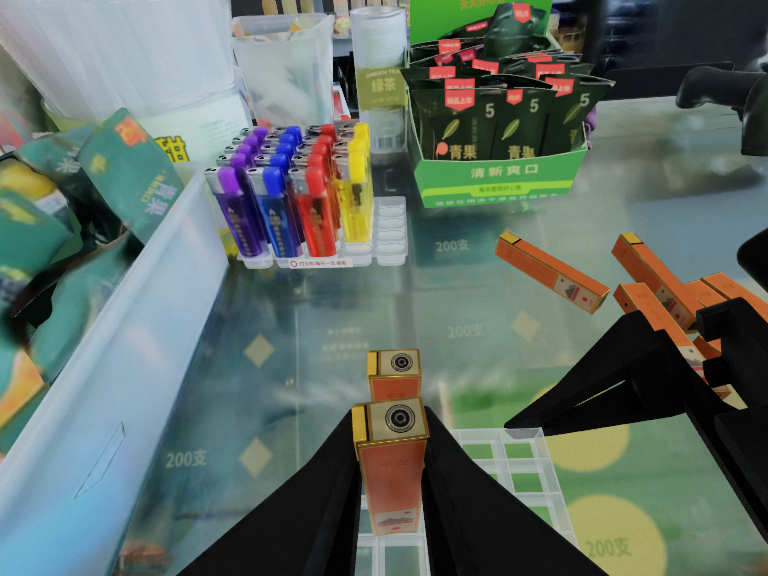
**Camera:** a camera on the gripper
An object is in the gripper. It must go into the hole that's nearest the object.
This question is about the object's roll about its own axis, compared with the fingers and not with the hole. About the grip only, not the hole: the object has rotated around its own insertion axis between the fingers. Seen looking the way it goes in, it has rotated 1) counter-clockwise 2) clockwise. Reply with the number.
1

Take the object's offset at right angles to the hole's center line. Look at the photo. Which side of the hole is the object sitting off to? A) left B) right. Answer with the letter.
A

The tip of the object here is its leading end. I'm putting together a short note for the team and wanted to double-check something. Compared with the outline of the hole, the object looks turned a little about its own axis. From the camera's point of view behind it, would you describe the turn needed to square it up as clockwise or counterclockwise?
Clockwise

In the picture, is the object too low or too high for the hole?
It's too low in the picture.
